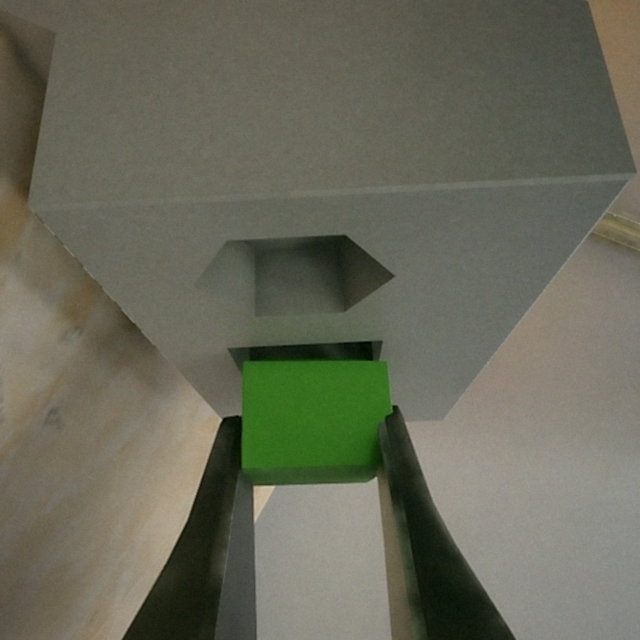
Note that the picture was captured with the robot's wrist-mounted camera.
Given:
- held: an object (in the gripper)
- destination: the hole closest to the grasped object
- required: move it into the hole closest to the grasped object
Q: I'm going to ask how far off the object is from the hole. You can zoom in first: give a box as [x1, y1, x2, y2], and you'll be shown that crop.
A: [140, 300, 410, 570]
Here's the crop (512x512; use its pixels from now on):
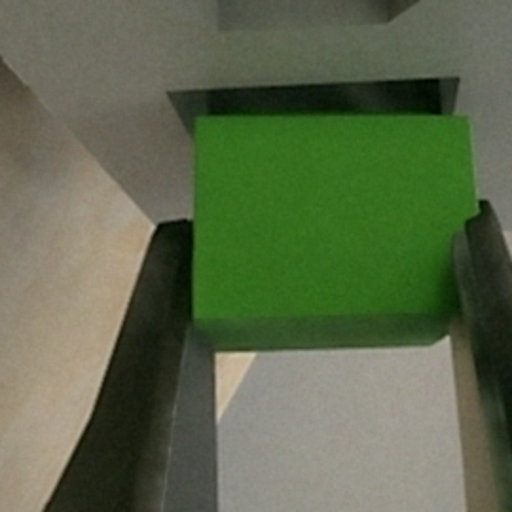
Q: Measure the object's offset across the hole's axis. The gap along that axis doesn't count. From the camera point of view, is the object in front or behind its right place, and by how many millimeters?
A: Behind, 2 mm
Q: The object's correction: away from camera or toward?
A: Toward the camera.
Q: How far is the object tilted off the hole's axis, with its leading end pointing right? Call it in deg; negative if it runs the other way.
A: 0
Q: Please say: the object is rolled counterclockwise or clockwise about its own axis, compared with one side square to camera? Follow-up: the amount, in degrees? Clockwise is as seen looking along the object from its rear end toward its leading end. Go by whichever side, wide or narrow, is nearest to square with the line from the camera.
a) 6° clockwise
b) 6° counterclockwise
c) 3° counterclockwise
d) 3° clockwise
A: a
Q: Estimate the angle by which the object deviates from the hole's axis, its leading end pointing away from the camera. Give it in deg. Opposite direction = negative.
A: 1
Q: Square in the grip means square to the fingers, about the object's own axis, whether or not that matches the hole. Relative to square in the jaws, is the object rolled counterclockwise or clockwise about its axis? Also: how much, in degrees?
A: 9° clockwise
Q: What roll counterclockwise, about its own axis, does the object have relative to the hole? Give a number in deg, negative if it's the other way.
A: -9
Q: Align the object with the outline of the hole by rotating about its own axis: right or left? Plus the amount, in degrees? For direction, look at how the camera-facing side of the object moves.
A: 9° left
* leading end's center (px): (320, 142)
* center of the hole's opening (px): (319, 126)
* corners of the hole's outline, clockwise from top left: (163, 90), (461, 76), (445, 156), (207, 167)
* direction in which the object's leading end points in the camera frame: [-0.04, -0.93, 0.38]
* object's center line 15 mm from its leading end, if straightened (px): (324, 261)
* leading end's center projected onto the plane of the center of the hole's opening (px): (319, 130)
